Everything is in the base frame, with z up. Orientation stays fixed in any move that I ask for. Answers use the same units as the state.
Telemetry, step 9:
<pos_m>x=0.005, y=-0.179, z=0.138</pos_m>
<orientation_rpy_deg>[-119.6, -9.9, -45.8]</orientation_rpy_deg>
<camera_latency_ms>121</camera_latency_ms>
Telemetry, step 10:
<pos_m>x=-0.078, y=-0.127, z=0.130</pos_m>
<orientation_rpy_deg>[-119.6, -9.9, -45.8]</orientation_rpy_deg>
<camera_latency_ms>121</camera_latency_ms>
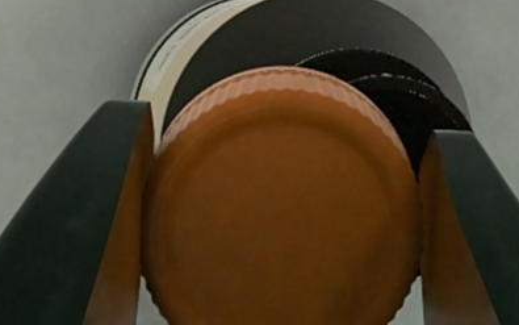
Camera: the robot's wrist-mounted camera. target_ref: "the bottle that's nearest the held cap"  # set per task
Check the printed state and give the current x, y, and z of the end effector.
x=-0.078, y=-0.127, z=0.130
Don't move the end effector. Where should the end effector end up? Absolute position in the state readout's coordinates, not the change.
x=-0.078, y=-0.127, z=0.130
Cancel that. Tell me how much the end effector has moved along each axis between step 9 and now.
x=-0.083, y=0.052, z=-0.008
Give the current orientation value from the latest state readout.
[-119.6, -9.9, -45.8]
